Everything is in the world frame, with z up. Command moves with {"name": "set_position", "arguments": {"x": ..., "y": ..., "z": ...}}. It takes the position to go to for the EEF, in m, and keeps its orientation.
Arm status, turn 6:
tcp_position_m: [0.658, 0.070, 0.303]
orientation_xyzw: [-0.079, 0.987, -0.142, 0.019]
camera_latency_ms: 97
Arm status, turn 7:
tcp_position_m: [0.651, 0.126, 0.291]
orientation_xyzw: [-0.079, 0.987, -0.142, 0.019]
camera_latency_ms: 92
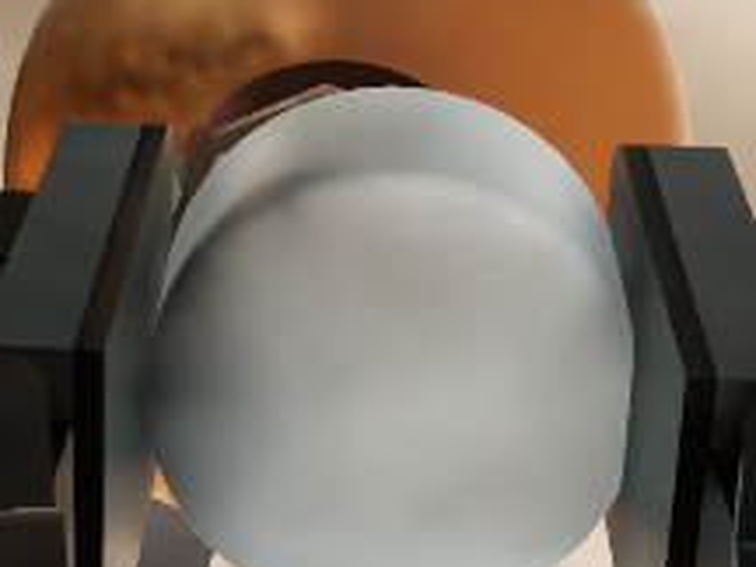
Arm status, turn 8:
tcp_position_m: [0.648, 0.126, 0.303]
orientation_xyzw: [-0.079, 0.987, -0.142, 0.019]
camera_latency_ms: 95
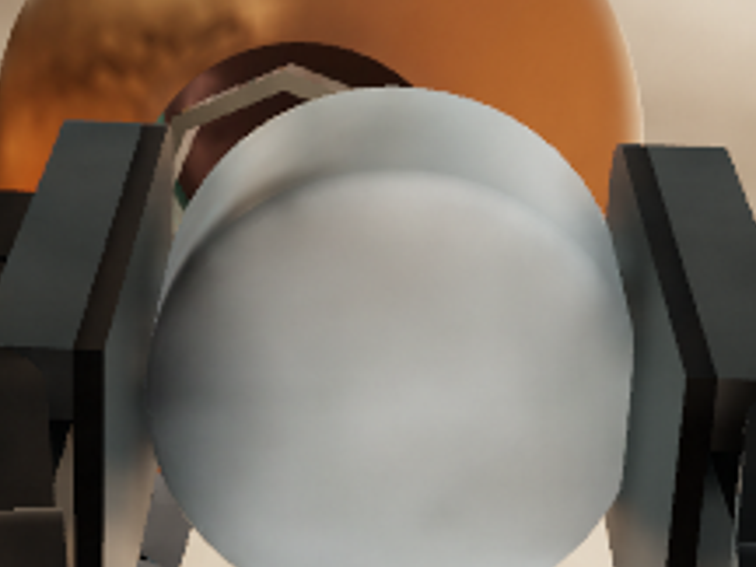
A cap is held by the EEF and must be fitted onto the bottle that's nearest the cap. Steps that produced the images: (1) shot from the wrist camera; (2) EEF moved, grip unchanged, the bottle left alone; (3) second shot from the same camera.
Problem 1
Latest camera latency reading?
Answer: 95 ms
